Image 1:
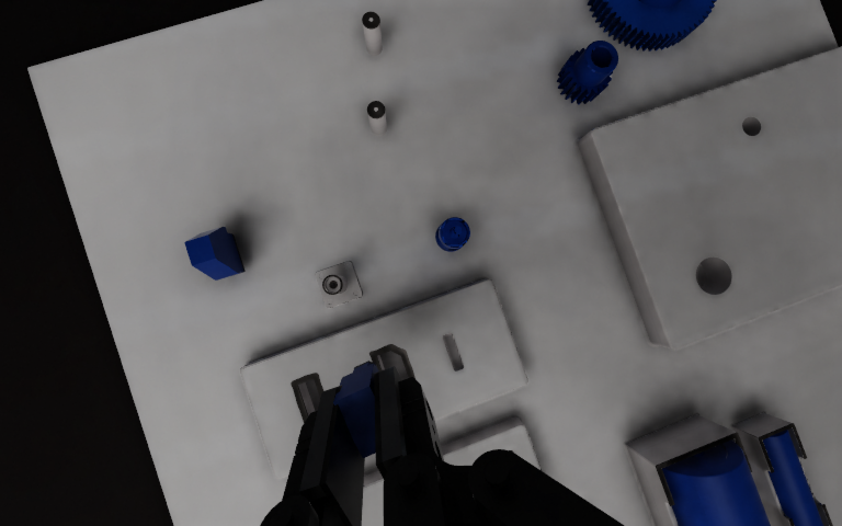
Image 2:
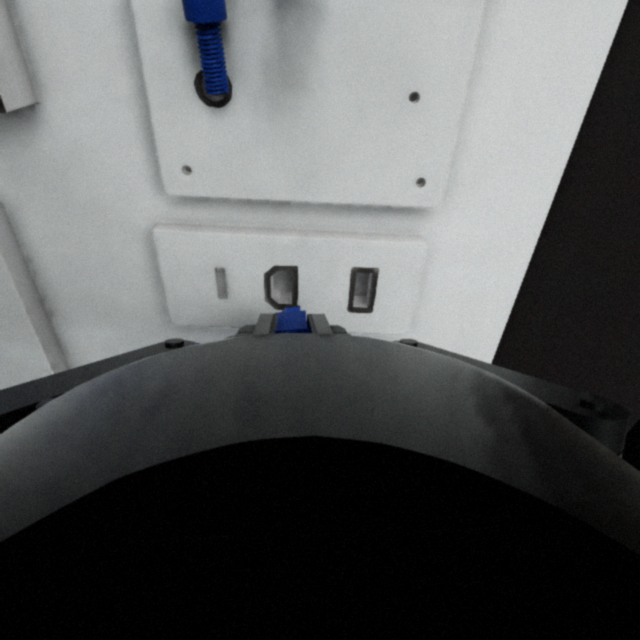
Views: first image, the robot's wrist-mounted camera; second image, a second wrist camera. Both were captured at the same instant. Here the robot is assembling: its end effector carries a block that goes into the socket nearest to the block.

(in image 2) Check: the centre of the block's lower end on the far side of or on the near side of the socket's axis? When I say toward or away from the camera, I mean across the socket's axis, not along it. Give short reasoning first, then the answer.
Image 2: leading end at (292, 323), socket at (281, 288)
Image 1: leading end at (373, 381), socket at (394, 372)
Let g be the gap along the axis, d the offset away from image 2's camera, and s the offset to the right in image 2
s ≈ 6.9 mm
In image 2 it looks 14.1 mm out along the axis: 0.54 g + 0.84 d - 0.03 s = 14.1
In image 1 it looks 3.7 mm out along the axis: 0.24 g - 0.93 d + 0.28 s = 3.7
Solving: g = 21.0 mm, d = 3.5 mm
So: Far side

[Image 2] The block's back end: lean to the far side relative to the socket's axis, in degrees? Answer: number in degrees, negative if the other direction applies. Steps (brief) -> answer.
Leading end at (292, 323)
10 mm back along its center line: (292, 334)
If it were straight, that would be at (290, 338)
The difference has a component of 3.8 px to the near side
At about 1.94 px/mm, that's 3.8 / 1.94 = 2.0 mm
Its back end leans asin(2.0 / 10) = 12° that way, so its leading end points to the far side
So: -12
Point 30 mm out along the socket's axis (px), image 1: (392, 393)
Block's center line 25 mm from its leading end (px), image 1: (366, 420)
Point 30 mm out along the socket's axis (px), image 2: (274, 327)
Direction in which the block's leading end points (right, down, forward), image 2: [-0.06, -0.43, 0.90]
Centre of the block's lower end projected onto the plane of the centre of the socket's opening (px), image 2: (295, 296)
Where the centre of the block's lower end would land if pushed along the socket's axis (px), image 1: (377, 368)

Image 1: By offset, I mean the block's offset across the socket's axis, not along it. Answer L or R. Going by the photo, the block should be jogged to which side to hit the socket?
R

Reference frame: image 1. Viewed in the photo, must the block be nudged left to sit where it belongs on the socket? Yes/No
No
